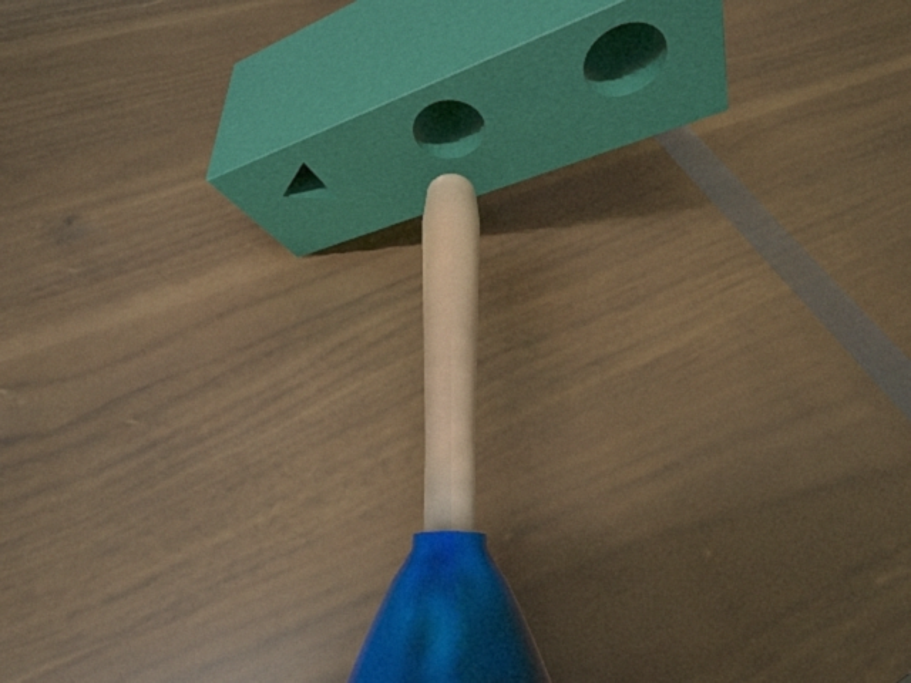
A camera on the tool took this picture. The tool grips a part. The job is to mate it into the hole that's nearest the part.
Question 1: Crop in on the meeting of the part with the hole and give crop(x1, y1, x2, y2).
crop(260, 60, 590, 390)
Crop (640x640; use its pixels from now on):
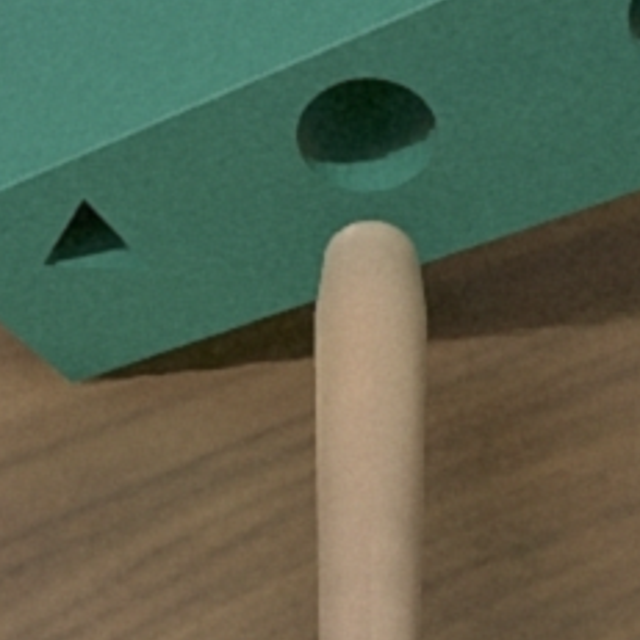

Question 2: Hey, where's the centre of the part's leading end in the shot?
[371, 242]

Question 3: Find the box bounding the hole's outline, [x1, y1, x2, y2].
[296, 78, 437, 191]

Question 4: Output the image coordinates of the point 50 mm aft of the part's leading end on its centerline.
[369, 535]

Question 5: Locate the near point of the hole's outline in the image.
[365, 77]

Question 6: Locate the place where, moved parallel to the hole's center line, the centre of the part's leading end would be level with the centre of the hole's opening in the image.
[368, 156]

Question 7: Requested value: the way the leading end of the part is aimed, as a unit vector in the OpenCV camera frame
[0.00, -0.91, 0.40]

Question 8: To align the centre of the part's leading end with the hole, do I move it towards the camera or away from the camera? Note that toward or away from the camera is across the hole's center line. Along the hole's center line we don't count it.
Towards

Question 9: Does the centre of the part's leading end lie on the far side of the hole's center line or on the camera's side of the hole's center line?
Far side

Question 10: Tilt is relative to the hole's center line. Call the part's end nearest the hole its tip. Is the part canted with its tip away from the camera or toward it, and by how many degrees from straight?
Tip toward the camera, 5°

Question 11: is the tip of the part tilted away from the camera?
no

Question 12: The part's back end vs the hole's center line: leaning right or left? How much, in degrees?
Left, 2 deg

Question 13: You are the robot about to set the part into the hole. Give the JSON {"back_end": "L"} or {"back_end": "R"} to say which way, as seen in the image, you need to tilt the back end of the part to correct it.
{"back_end": "R"}

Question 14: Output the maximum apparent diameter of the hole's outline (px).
141 px

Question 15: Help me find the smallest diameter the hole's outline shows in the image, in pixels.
113 px

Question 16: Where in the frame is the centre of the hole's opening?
[367, 137]

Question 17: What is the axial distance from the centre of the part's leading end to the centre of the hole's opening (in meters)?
0.0187 m

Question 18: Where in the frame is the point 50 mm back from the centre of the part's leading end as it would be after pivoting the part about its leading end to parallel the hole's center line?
[379, 520]

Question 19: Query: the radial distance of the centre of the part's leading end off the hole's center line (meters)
0.0039 m
